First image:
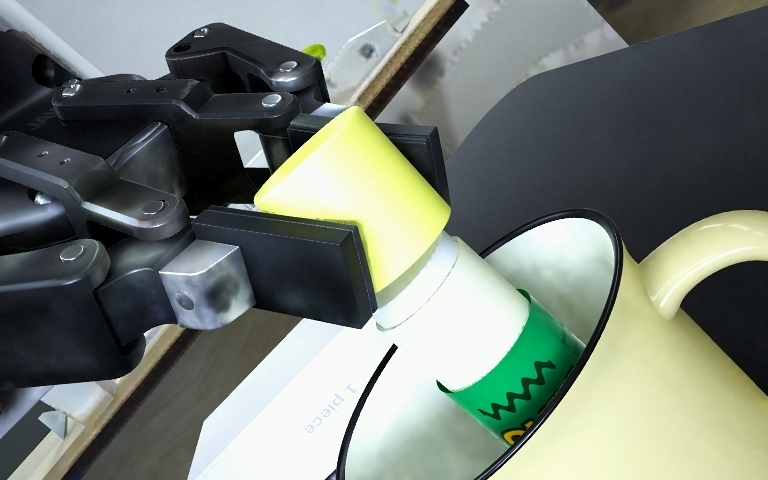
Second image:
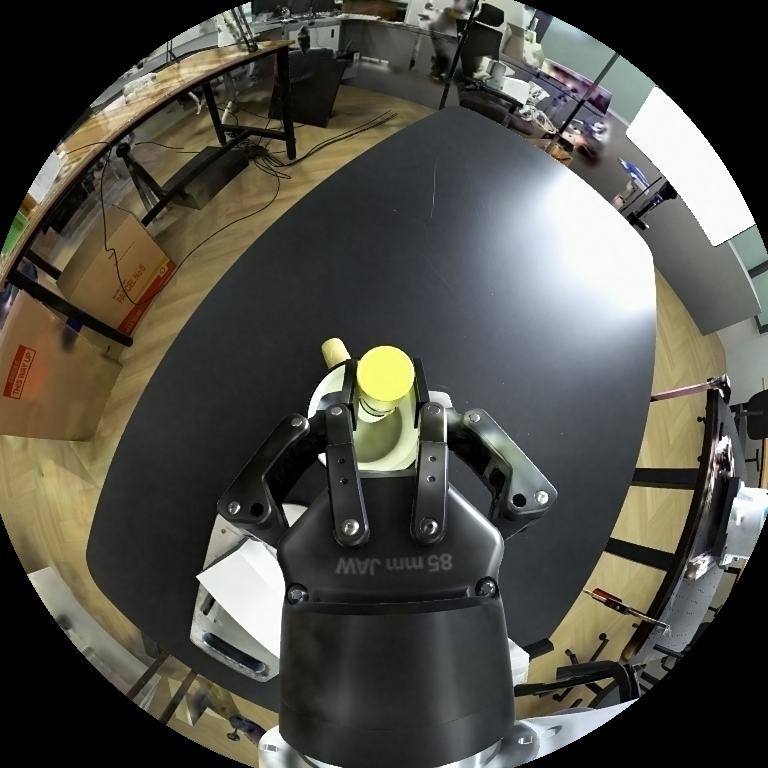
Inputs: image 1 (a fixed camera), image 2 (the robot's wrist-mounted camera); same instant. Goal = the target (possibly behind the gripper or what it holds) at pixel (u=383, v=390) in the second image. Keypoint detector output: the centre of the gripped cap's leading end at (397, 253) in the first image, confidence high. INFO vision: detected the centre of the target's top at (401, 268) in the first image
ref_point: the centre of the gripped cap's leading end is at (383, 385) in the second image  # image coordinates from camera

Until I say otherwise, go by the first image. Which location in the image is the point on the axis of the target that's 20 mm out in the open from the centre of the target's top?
(333, 209)

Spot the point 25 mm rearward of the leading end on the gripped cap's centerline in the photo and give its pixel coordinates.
(319, 168)

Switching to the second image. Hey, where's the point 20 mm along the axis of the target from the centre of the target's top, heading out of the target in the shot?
(388, 385)

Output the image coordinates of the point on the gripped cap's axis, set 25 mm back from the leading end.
(385, 375)

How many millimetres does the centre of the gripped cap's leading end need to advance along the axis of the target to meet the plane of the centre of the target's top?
3.3 mm

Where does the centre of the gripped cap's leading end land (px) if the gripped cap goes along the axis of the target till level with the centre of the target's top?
(383, 386)

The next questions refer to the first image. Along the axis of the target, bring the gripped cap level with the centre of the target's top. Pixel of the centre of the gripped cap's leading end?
(408, 263)

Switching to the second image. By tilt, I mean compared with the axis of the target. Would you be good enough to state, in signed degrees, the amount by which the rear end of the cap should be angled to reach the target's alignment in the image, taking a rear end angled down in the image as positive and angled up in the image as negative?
+3°

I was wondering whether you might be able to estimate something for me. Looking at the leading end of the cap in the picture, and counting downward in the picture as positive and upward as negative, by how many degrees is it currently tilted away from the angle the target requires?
+3°

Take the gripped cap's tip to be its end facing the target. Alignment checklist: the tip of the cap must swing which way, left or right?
left

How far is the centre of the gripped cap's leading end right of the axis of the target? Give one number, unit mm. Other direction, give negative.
-0.4

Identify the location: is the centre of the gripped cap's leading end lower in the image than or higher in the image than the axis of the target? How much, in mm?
higher, 2.6 mm

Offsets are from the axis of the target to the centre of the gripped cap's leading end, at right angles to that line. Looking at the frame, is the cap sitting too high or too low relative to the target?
Too high

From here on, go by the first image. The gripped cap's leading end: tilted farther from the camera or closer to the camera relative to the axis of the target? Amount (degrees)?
closer, 1 deg

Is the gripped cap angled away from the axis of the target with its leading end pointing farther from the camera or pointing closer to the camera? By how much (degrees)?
closer, 1 deg
